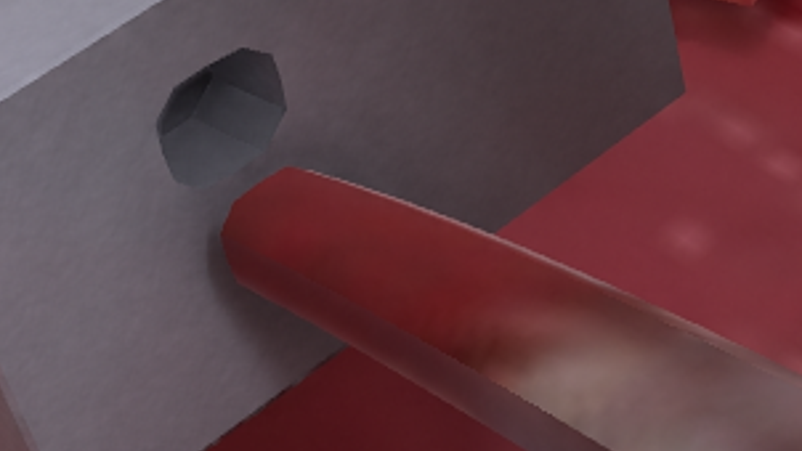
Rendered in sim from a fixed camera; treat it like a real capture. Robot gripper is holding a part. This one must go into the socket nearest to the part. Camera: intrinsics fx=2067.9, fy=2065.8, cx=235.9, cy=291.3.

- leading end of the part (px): (273, 224)
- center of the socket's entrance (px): (223, 118)
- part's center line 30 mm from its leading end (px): (552, 366)
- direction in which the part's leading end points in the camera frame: [-0.58, -0.33, 0.75]
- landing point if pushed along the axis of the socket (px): (229, 202)
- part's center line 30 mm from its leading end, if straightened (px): (553, 367)
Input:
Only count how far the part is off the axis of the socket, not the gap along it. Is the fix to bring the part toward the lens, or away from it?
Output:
Toward the lens, 4.1 mm.
